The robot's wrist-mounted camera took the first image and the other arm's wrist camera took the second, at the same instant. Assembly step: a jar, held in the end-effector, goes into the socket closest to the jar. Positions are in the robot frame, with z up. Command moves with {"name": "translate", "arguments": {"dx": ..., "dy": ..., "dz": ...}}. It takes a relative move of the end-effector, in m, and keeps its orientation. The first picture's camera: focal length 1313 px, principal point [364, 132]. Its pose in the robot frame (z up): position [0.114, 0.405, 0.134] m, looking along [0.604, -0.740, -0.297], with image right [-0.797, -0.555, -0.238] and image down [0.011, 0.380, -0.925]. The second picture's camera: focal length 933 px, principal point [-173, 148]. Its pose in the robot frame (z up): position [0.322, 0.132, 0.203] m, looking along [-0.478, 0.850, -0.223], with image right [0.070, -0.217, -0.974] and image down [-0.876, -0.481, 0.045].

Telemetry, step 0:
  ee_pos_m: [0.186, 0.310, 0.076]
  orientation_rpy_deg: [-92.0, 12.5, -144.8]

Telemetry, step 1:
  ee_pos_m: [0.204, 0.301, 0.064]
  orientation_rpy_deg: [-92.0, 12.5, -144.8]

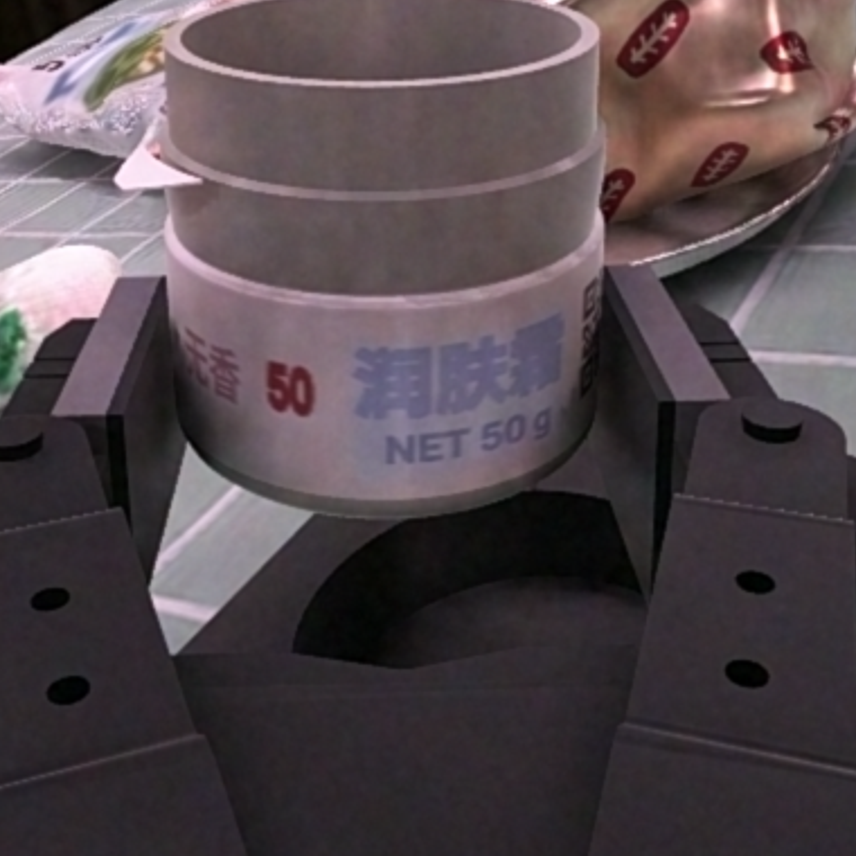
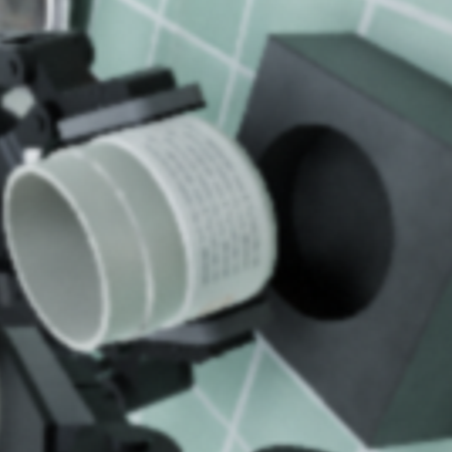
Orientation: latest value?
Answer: [-92.0, 12.5, -144.8]

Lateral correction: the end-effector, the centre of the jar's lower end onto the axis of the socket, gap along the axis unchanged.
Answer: {"name": "translate", "arguments": {"dx": -0.006, "dy": -0.003, "dz": 0.000}}

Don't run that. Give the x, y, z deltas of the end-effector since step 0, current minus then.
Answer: [0.018, -0.009, -0.012]

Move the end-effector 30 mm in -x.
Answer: {"name": "translate", "arguments": {"dx": -0.030, "dy": 0.000, "dz": 0.000}}
